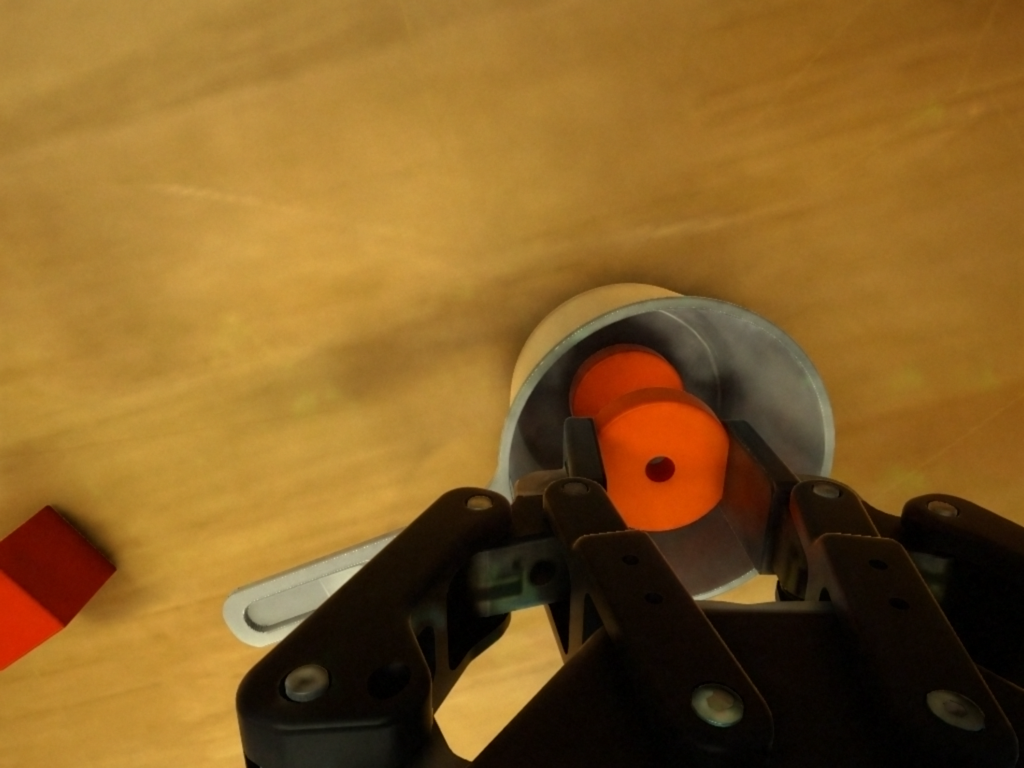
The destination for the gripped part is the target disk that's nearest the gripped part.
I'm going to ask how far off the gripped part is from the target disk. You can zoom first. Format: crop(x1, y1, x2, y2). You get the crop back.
crop(480, 240, 790, 550)
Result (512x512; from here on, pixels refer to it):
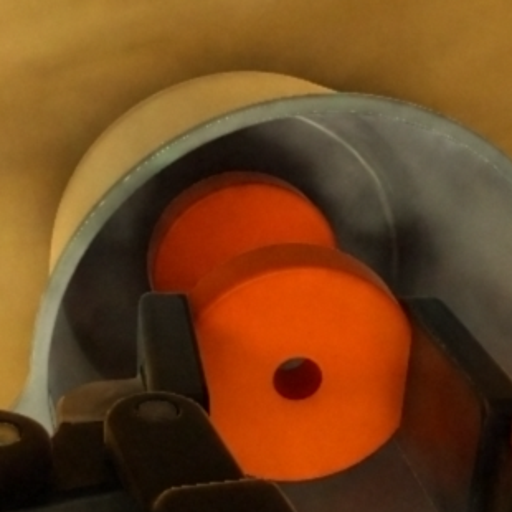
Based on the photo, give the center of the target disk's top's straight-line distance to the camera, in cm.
21.4 cm
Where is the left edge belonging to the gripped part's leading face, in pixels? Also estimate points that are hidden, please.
[168, 346]
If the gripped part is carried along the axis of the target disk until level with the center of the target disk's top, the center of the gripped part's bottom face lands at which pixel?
[231, 263]
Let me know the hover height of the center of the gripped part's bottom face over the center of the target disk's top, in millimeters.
40.8 mm
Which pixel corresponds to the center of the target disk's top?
[247, 274]
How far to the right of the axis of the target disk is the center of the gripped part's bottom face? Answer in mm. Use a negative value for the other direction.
-3.2
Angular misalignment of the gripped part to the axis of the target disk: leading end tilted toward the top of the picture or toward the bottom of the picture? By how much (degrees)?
Up, 4°
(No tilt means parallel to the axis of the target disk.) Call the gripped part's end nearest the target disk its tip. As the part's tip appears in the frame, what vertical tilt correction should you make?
Tip tilted down
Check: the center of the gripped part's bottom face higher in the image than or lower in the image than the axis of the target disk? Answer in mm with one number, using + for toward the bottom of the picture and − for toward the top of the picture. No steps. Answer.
-2.3
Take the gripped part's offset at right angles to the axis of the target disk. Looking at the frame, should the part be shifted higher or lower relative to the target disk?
Lower
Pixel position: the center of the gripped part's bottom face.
[284, 348]
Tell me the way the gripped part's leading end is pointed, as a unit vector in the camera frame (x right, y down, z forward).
[0.02, -0.37, 0.93]
